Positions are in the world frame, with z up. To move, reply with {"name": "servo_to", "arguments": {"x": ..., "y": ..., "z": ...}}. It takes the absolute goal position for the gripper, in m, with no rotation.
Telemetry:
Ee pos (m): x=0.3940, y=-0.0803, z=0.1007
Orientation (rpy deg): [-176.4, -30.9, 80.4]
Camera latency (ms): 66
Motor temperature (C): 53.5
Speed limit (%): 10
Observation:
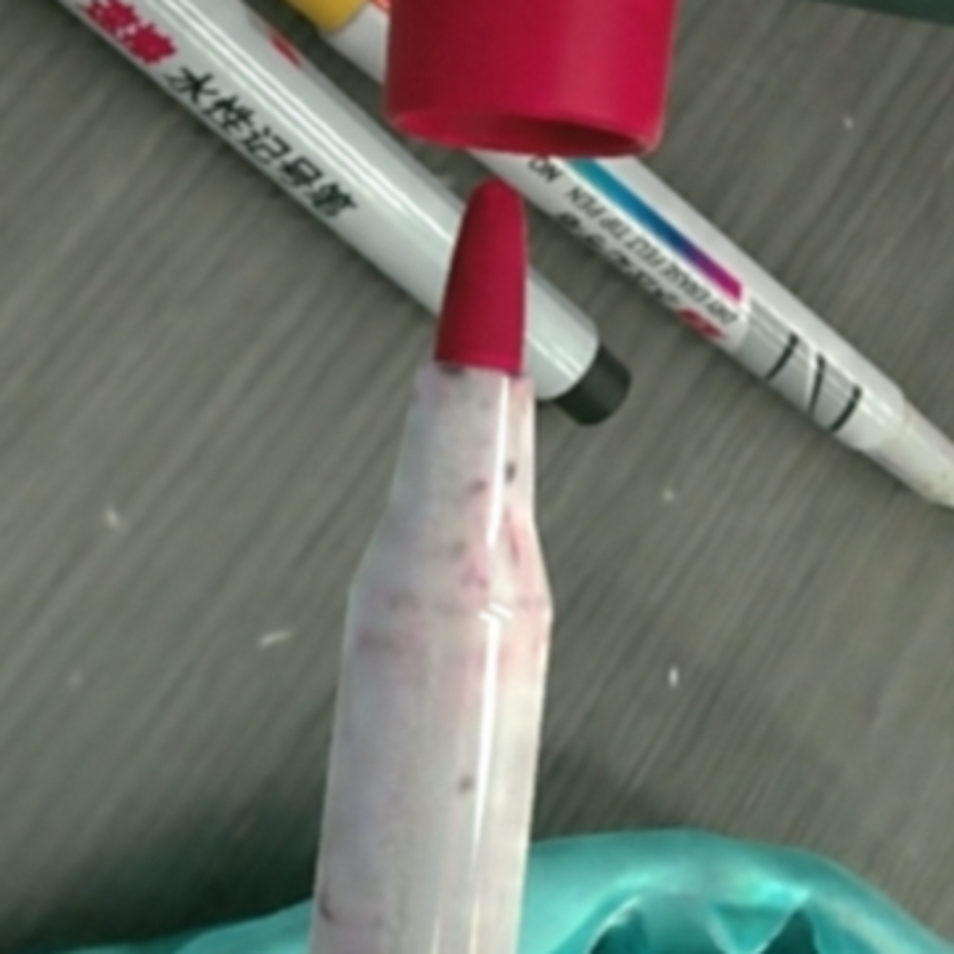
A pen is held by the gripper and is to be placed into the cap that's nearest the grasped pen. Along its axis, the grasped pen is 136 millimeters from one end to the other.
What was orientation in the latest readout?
[-176.4, -30.9, 80.4]
